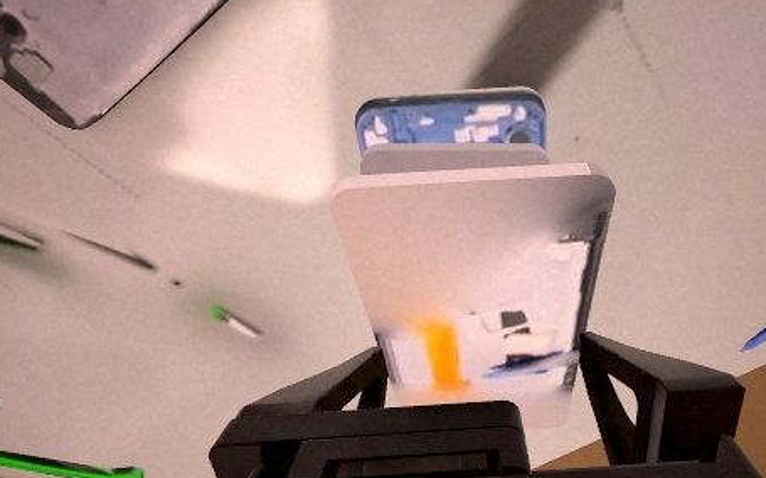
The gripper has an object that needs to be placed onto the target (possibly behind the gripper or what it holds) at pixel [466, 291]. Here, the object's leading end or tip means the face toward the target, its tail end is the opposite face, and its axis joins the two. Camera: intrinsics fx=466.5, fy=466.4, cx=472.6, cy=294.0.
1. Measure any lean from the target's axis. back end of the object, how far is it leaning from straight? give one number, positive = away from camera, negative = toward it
+7°
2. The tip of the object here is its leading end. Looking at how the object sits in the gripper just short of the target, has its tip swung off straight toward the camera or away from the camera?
Its tip has swung 7° toward the camera.
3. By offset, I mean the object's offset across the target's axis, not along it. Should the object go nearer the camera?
No
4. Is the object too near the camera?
Yes
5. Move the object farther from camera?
Yes
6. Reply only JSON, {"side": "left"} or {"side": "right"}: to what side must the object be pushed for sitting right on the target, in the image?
{"side": "left"}
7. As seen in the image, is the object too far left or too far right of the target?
Too far right
